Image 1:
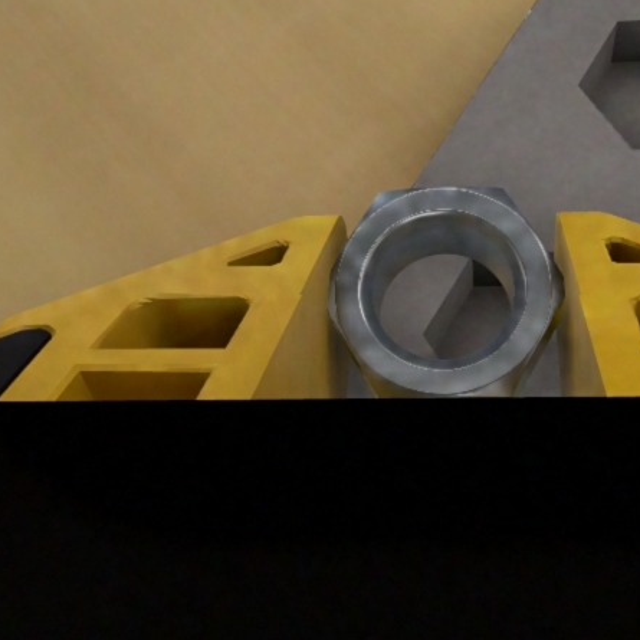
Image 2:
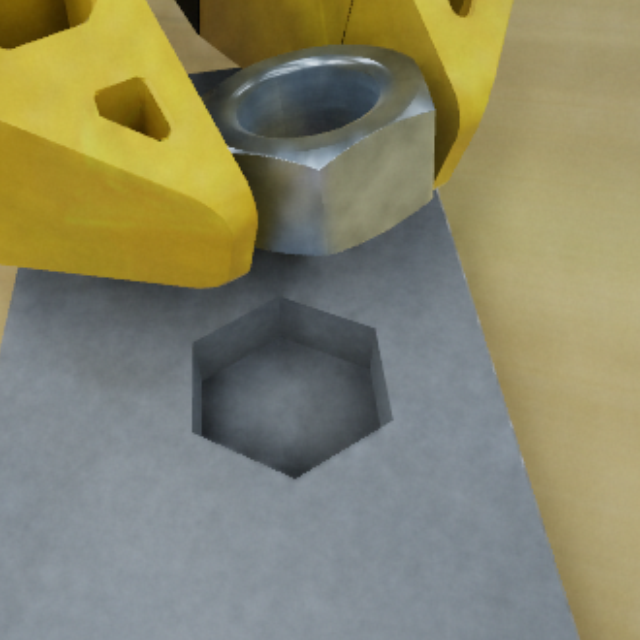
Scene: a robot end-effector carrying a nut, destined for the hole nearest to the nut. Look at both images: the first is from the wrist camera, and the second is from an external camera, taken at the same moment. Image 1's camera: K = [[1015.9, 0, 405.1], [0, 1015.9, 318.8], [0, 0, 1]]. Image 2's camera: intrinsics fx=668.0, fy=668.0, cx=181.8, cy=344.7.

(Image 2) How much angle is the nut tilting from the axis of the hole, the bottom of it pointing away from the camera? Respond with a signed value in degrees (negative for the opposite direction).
-7.7
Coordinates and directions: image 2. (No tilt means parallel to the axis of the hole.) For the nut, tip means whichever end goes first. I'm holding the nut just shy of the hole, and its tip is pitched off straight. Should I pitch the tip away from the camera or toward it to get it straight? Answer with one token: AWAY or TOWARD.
AWAY
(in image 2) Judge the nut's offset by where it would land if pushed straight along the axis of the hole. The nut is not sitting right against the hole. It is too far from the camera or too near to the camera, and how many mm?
Too far from the camera, by 11.9 mm.
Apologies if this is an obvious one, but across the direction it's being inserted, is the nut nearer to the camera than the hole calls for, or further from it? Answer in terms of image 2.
further
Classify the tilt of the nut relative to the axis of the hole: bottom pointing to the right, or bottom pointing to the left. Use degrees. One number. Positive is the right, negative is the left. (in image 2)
5.7
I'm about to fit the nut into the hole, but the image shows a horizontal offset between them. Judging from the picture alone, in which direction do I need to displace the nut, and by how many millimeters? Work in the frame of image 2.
Left, 3.9 mm.
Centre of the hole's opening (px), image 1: (527, 331)
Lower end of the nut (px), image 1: (445, 320)
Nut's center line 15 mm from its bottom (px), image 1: (441, 276)
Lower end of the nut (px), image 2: (316, 191)
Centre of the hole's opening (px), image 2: (286, 378)
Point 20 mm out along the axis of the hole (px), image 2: (280, 270)
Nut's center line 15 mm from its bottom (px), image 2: (301, 58)
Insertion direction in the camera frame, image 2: [0.15, 0.59, 0.79]
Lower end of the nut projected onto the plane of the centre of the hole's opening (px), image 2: (315, 304)
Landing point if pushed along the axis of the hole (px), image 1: (451, 387)
